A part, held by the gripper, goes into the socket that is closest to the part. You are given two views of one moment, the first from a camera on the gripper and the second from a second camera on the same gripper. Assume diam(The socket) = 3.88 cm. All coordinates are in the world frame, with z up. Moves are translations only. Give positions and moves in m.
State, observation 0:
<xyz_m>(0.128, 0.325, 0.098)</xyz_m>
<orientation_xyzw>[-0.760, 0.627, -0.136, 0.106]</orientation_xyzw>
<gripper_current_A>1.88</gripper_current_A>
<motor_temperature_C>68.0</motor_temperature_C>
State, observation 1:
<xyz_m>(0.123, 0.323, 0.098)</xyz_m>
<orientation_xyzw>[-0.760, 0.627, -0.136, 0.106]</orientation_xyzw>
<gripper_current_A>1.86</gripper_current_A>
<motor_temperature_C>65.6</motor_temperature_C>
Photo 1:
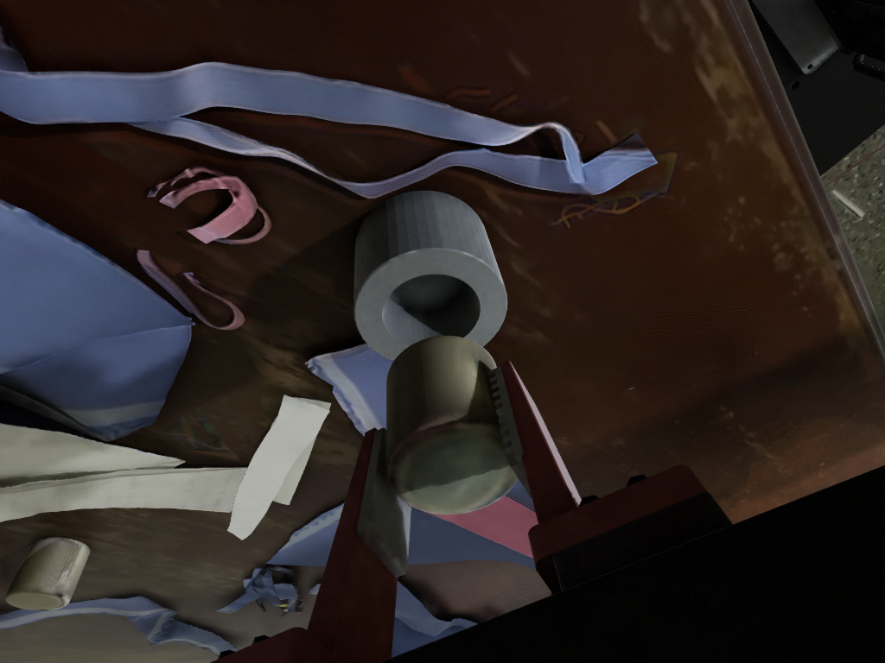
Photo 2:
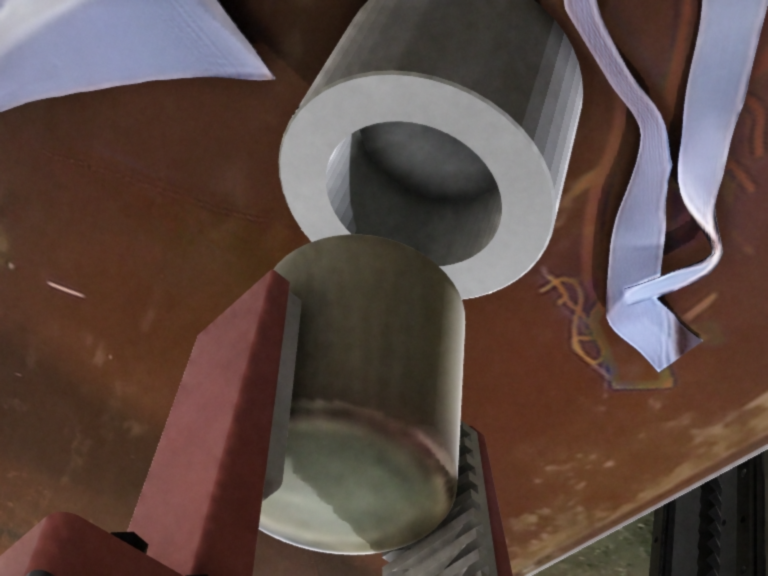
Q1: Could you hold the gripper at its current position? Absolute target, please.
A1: (0.123, 0.323, 0.098)
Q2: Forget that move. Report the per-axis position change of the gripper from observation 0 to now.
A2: (-0.005, -0.002, 0.000)
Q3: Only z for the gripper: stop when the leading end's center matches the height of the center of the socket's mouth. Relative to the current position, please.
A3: (0.000, 0.000, -0.034)
